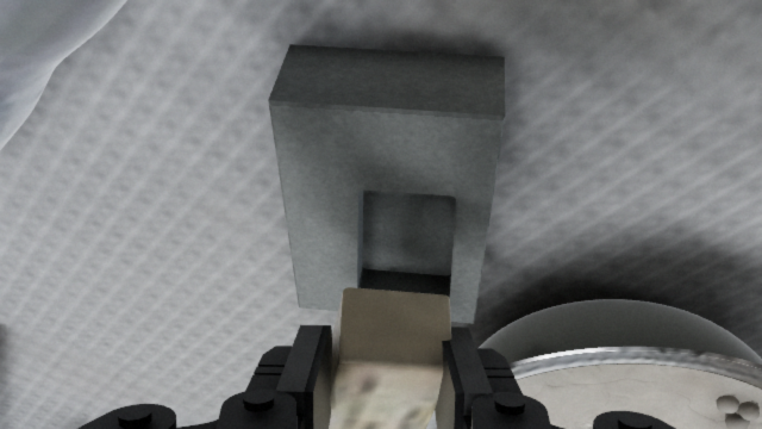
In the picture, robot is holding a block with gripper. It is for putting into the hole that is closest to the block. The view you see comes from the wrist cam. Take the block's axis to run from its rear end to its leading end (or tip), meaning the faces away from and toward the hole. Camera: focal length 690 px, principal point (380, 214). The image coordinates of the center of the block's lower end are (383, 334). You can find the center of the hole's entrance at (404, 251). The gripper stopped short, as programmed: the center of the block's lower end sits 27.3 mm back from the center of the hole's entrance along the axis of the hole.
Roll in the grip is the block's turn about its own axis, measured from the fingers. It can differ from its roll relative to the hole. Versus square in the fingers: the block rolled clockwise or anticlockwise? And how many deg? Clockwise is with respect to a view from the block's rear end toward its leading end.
clockwise, 7.2°
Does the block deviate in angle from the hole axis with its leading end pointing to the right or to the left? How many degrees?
left, 5.9°
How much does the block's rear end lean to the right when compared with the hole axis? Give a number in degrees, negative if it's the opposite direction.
5.9
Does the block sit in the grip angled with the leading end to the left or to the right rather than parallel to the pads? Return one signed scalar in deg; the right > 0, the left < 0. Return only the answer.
0.5
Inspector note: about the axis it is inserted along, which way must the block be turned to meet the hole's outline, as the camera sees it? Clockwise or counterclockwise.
counterclockwise
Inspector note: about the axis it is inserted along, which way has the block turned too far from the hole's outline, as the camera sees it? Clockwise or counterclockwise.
clockwise
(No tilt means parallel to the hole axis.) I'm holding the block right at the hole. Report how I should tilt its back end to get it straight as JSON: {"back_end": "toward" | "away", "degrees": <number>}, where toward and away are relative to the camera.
{"back_end": "toward", "degrees": 7.5}
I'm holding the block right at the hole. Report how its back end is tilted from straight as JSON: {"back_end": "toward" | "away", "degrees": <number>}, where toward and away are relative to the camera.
{"back_end": "away", "degrees": 7.5}
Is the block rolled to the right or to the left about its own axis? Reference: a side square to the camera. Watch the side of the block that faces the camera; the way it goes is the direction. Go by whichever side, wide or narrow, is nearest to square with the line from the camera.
right
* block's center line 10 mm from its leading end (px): (382, 373)
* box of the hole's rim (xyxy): [352, 188, 460, 304]
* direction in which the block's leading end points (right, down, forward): [0.02, -0.80, 0.60]
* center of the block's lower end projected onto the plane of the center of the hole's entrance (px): (395, 250)
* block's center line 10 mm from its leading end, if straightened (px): (378, 370)
